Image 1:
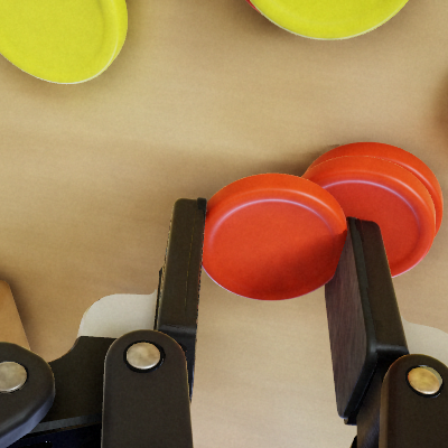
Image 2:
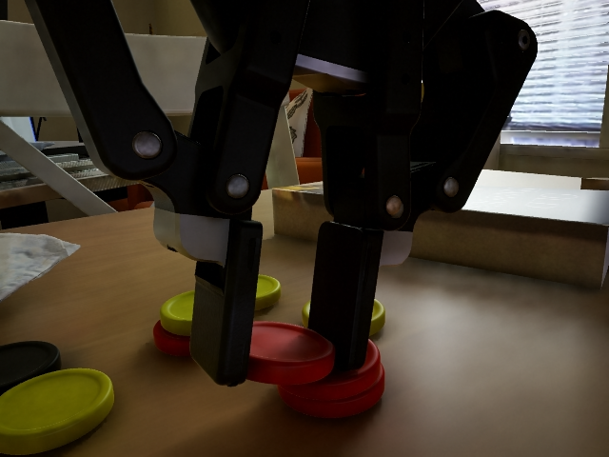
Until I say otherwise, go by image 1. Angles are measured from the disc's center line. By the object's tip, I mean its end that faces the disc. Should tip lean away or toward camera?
toward

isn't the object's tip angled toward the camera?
no

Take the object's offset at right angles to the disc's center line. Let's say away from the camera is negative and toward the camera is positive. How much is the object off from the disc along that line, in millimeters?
-2.2 mm

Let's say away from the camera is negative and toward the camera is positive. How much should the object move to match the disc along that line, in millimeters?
+2.2 mm

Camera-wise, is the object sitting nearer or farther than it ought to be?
farther

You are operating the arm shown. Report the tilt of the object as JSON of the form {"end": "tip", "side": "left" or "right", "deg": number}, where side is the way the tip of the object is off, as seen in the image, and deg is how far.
{"end": "tip", "side": "left", "deg": 12}

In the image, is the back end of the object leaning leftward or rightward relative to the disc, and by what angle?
Rightward, 12°

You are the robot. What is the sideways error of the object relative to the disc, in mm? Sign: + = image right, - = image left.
-17.6 mm

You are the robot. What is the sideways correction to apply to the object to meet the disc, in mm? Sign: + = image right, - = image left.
+17.6 mm

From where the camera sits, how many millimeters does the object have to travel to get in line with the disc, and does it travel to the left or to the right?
17.6 mm, to the right
